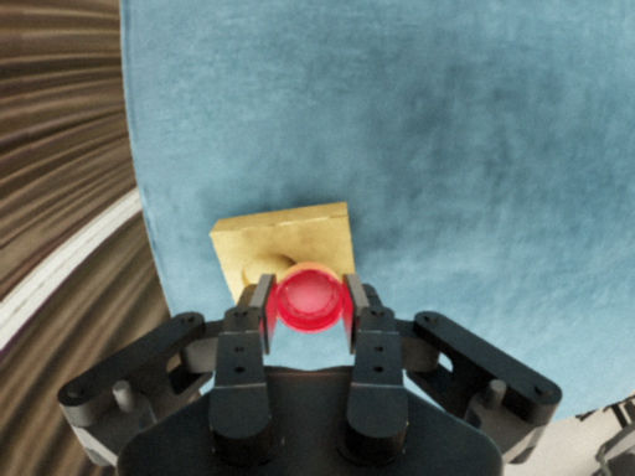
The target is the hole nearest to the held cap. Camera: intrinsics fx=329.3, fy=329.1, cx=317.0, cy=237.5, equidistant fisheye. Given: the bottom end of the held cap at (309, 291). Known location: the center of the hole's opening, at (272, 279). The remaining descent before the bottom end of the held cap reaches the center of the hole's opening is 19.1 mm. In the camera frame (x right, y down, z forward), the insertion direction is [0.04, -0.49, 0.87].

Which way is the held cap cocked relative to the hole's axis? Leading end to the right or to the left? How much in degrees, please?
2 degrees left

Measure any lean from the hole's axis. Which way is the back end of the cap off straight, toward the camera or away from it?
Toward the camera, by 14°.

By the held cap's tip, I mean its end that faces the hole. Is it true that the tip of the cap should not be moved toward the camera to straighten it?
No

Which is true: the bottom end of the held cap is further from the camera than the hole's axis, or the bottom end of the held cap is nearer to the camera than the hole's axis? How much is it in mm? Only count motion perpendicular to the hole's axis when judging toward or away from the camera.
11.3 mm nearer

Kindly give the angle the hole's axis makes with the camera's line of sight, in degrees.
38

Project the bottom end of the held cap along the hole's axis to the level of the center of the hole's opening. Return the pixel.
(311, 269)
